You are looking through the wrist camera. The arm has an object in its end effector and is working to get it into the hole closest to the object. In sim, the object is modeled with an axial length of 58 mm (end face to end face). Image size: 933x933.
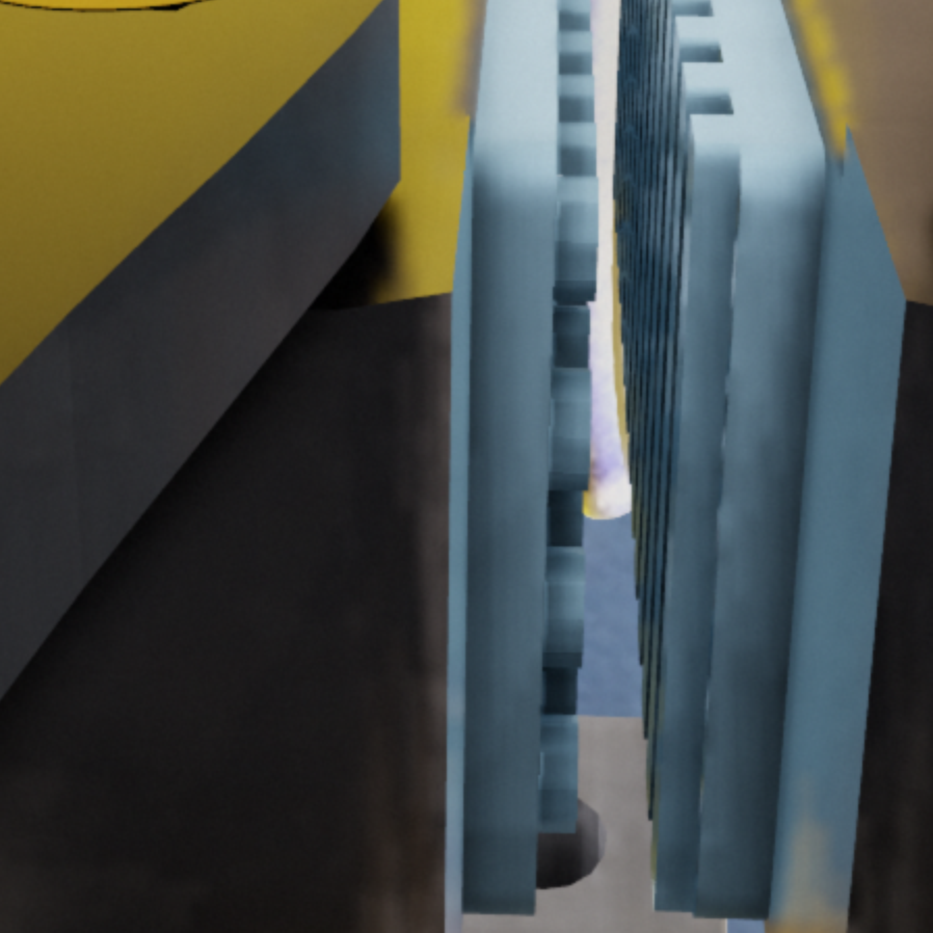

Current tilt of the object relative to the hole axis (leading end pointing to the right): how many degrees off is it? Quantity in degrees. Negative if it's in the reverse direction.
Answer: -1
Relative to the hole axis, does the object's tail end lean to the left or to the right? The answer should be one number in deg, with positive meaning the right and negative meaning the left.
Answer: 1
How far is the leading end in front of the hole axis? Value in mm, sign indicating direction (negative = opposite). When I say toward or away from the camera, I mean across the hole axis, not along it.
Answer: -3.8
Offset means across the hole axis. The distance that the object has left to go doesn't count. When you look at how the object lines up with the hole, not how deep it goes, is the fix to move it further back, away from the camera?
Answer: No
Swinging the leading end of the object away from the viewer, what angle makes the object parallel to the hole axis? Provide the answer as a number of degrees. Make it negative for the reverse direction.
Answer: 12
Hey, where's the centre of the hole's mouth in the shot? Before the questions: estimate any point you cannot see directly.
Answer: (534, 839)
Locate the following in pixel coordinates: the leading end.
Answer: (606, 510)
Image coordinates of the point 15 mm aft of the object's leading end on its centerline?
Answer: (602, 240)
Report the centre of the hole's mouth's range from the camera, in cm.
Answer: 13.9 cm
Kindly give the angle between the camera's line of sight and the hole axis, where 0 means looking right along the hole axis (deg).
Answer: 43
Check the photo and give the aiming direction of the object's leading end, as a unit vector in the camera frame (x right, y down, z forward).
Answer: [0.04, 0.90, 0.42]
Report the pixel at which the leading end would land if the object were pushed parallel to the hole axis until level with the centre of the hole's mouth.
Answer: (613, 786)
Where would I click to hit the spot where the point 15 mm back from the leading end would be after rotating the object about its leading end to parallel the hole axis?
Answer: (599, 270)
